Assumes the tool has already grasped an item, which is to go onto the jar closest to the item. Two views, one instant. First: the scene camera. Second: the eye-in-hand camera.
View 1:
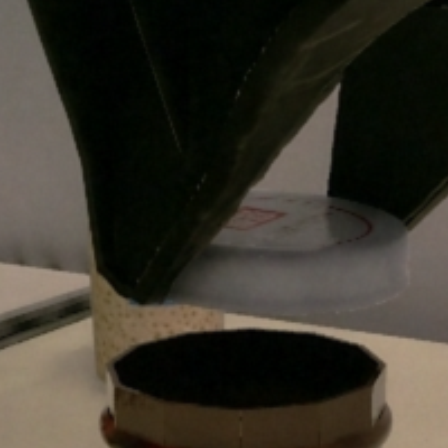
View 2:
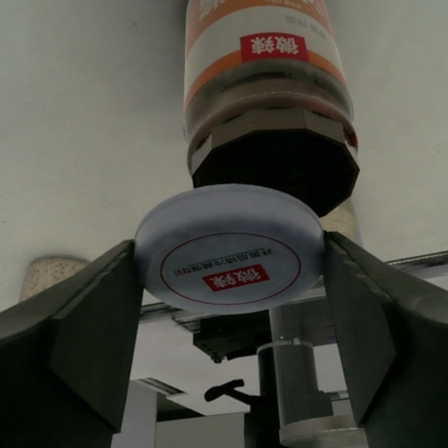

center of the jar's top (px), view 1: (246, 363)
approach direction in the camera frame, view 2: [-0.06, -0.83, 0.56]
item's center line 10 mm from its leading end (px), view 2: (231, 270)
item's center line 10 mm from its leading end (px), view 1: (263, 223)

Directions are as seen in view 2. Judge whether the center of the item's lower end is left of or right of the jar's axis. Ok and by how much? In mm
left, 16.5 mm

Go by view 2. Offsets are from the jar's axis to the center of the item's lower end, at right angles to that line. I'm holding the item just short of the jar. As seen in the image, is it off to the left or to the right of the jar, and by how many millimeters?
To the left, 16.5 mm
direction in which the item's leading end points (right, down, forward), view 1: [-0.07, 0.92, 0.38]
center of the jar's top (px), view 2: (275, 186)
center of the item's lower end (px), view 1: (261, 270)

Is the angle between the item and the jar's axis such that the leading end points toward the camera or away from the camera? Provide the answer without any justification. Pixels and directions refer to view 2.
away
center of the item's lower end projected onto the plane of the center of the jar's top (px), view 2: (228, 209)
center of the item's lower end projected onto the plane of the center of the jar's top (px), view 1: (262, 336)
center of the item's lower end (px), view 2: (230, 245)
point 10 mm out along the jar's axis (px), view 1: (246, 315)
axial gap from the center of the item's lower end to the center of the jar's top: 14.6 mm
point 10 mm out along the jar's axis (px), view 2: (277, 211)

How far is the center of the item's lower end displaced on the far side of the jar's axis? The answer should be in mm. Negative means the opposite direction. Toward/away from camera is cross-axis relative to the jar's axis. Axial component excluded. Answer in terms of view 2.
11.2

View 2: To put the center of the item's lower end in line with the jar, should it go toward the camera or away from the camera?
toward
